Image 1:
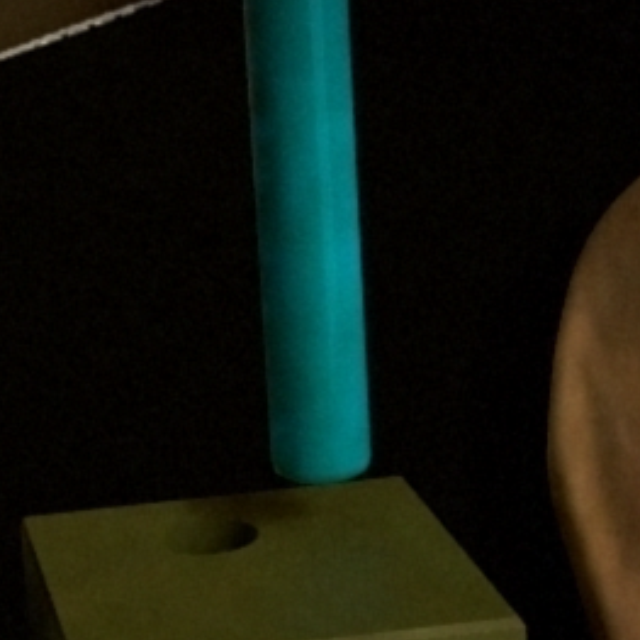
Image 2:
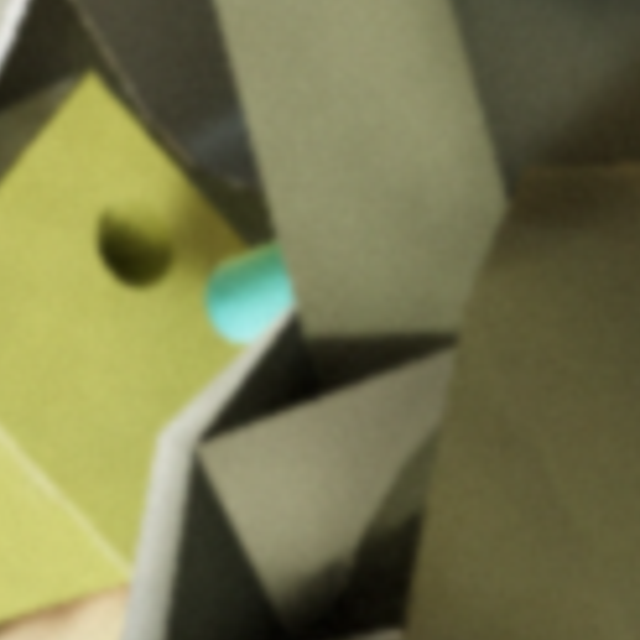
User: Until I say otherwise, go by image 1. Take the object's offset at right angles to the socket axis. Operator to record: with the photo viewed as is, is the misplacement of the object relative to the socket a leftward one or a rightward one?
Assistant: Rightward

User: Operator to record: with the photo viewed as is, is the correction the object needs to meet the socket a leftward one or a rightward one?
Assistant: Leftward

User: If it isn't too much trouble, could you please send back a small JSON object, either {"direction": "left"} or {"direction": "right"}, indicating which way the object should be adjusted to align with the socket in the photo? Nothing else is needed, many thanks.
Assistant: {"direction": "left"}

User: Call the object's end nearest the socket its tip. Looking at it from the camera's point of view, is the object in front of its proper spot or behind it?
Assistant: behind
